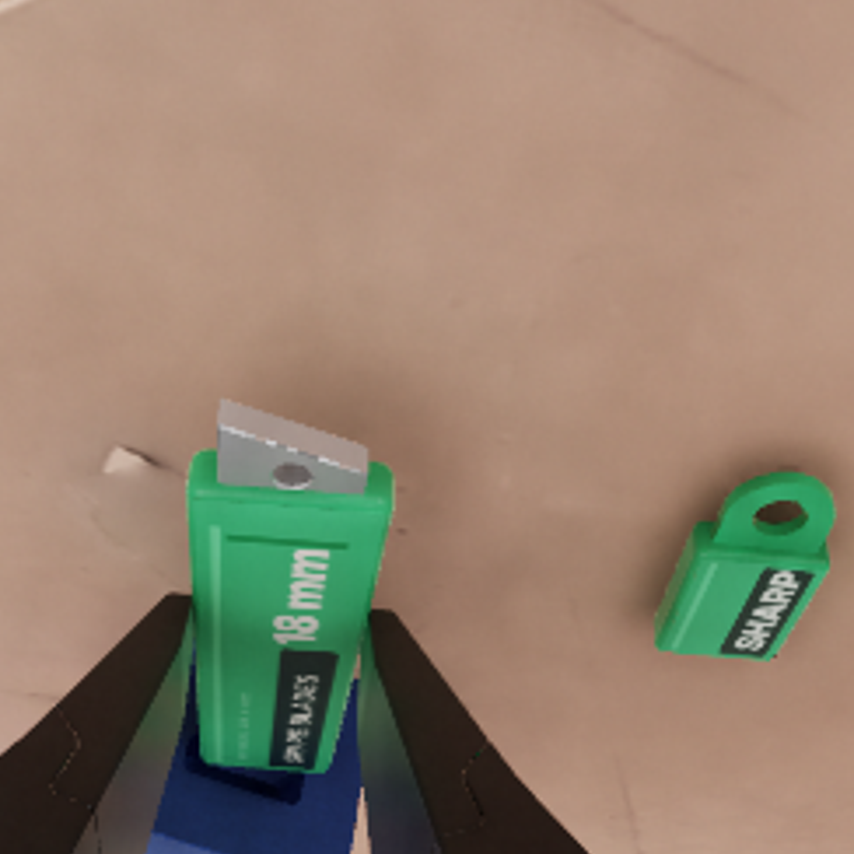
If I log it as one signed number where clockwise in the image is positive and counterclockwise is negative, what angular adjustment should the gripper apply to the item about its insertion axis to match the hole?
6°

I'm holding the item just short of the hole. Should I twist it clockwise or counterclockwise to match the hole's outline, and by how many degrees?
Clockwise, 6 degrees.

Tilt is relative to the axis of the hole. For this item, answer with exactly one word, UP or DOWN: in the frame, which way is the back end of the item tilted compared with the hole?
UP

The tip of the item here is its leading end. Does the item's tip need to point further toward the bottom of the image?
No

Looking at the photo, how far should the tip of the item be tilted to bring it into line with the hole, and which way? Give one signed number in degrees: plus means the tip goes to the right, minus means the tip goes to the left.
-20°

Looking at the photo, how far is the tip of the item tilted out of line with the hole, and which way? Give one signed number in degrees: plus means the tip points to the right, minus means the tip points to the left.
20°

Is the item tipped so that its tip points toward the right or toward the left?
Its tip points toward the right.
